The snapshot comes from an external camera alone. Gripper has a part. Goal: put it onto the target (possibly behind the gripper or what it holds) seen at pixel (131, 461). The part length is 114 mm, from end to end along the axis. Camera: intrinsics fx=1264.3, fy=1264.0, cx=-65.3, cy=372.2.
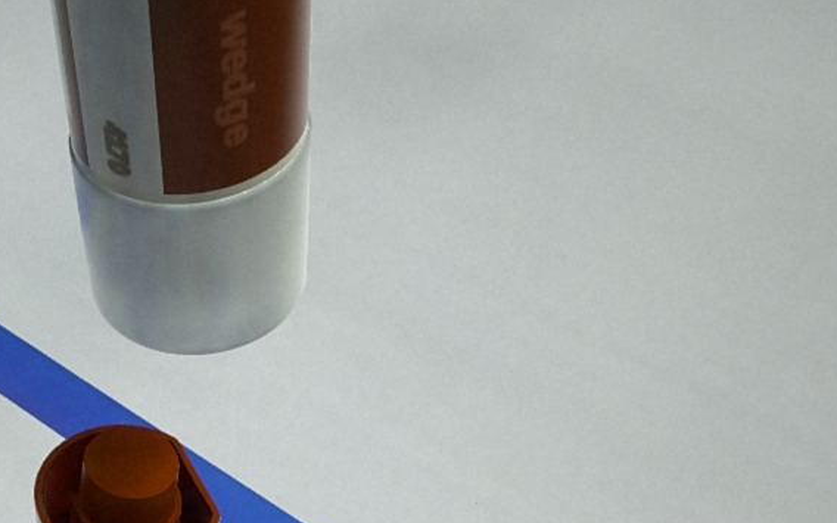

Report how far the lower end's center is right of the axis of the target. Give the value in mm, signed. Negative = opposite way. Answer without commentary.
4
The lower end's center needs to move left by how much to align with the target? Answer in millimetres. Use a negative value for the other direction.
4
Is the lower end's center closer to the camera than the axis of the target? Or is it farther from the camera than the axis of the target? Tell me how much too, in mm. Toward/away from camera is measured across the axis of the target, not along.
2 mm farther
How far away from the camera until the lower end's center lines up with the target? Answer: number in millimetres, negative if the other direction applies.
-2
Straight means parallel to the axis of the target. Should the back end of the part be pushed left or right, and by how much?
Right, 8°
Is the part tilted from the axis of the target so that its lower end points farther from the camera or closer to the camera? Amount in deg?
5° farther
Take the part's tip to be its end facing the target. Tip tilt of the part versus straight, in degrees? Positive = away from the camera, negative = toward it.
+5°
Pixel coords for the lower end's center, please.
(196, 276)
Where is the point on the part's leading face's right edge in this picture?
(306, 278)
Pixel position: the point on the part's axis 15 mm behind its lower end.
(188, 139)
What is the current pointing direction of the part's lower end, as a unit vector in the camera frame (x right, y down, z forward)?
[0.20, 0.63, 0.75]
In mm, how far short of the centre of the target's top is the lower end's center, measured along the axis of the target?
23 mm
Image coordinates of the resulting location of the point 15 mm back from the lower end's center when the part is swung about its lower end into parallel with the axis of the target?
(218, 129)
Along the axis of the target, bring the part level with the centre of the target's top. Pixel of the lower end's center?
(169, 451)
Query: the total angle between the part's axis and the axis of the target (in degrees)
10
